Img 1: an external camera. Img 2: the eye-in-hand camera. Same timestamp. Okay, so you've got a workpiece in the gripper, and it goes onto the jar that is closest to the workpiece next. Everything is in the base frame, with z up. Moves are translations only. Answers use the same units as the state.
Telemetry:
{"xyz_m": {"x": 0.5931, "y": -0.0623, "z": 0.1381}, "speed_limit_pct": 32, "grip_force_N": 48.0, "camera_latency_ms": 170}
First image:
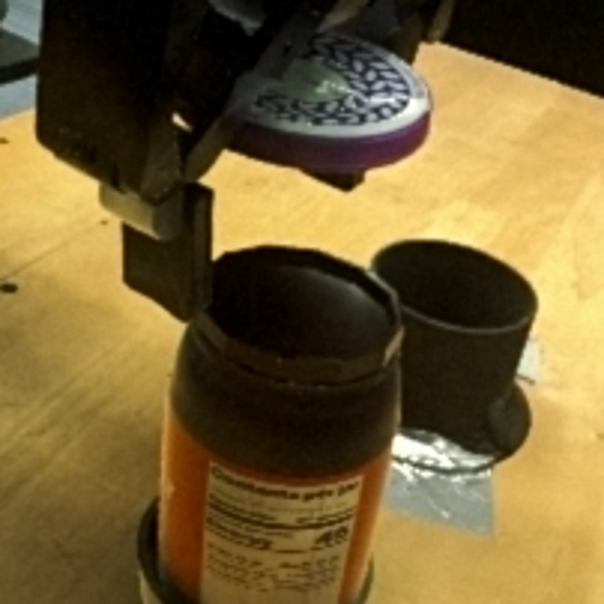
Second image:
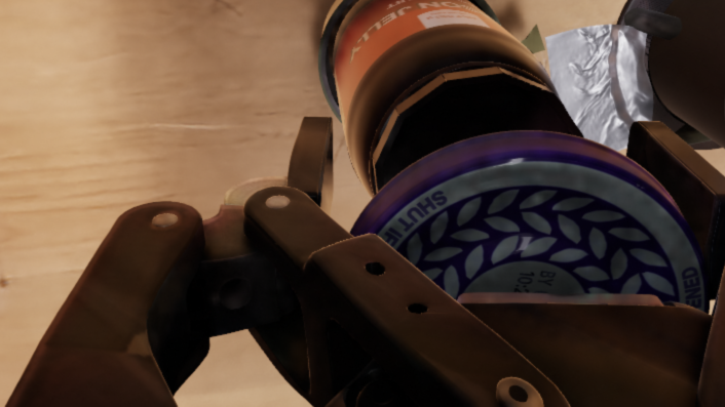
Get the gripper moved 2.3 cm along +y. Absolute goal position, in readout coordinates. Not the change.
{"x": 0.5931, "y": -0.0393, "z": 0.1381}
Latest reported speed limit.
32%
